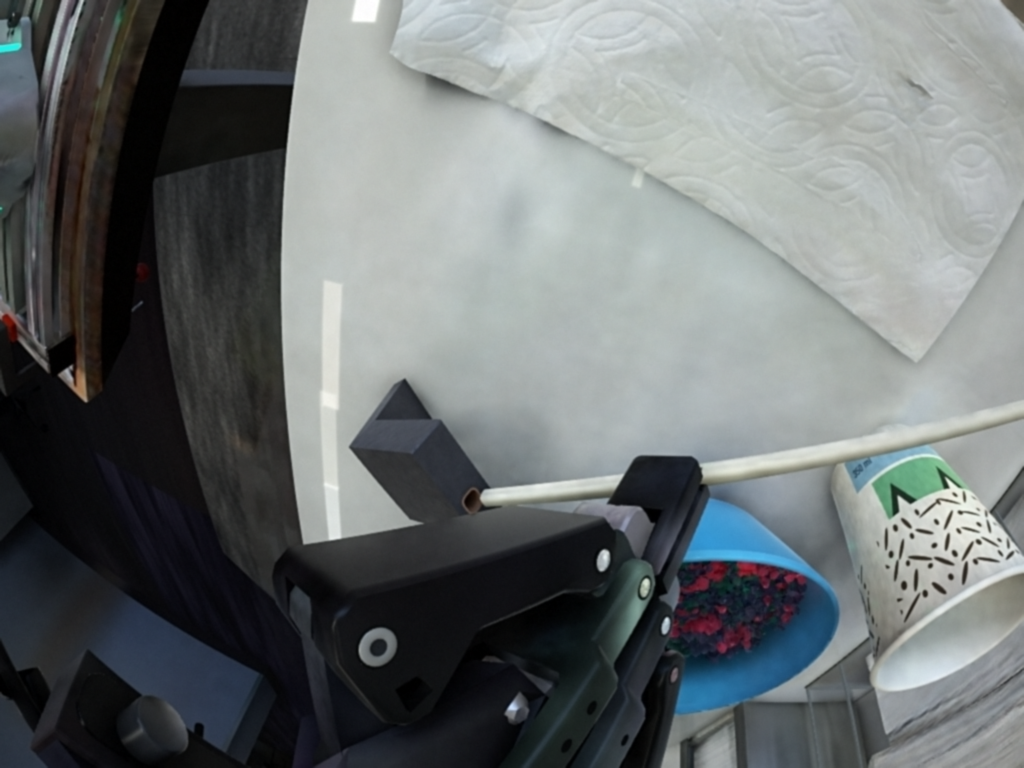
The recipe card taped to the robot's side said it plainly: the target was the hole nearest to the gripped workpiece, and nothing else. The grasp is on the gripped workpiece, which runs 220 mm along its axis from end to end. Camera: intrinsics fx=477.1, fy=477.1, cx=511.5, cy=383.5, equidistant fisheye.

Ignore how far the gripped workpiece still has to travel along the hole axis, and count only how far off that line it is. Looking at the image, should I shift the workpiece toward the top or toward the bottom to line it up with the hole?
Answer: Shift it toward the bottom of the image.
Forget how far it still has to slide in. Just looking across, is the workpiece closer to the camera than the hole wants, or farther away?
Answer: farther away
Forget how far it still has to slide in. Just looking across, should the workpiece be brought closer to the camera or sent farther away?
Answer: closer
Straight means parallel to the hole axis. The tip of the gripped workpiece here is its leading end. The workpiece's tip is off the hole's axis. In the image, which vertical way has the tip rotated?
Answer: Down
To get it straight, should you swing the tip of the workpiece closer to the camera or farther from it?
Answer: farther
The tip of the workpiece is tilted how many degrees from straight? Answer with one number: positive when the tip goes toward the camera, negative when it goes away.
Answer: +6°
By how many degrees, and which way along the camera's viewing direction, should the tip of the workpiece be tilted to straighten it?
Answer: 6° away from the camera
